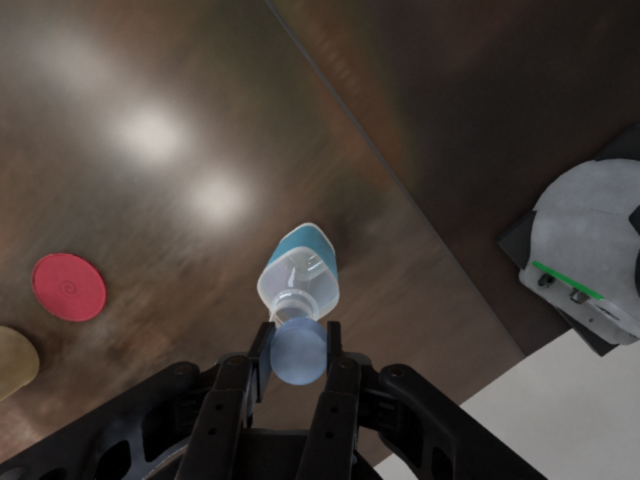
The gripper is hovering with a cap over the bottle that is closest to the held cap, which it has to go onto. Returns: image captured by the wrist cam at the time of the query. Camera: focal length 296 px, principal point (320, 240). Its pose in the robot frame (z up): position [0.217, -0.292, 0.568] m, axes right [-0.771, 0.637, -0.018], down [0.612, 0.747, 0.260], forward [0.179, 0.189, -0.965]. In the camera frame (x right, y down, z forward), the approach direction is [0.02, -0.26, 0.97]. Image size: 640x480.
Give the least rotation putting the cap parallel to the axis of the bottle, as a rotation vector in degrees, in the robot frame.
[-11, 9, 0]

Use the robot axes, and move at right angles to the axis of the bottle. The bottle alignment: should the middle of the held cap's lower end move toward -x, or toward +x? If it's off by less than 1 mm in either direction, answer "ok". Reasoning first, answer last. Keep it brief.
Move to the right ≈ -7.4 mm, along [-0.65, 0.76, 0.00]
Move further from the camera ≈ -1.5 mm, along [0.76, 0.65, 0.00]
x: -7.4 × -0.65 + -1.5 × 0.76 = 3.7 mm
=> +x

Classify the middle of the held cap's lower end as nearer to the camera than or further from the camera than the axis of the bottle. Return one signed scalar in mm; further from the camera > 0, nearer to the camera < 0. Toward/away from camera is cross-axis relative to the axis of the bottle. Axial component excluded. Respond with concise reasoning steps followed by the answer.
Leading end at (301, 344), bottle at (291, 326)
Gap along the axis ≈ 14.3 mm
Pushed straight on, it lands at (303, 330)
Its miss has a component of 2.2 px further from the camera
Scale that way ≈ 1.48 px/mm
Offset = 2.2 / 1.48 = 1.5 mm
=> 1.5

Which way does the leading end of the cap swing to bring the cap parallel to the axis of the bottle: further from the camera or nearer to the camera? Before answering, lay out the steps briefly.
If it were straight, the cap would be seen about 35° from end-on
It's seen about 21° from end-on
Its tail end leans 35 - 21 = 14° nearer to the camera, so its leading end points further from the camera
=> nearer

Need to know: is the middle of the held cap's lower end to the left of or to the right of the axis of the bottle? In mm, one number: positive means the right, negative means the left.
7.4

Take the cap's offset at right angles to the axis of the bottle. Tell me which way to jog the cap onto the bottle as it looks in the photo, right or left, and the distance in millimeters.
Left, 7.4 millimeters
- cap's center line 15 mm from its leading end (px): (298, 355)
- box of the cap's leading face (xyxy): [273, 316, 329, 372]
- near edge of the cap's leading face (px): (306, 317)
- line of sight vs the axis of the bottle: 32 degrees
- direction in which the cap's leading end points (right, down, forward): [0.02, -0.02, 1.00]
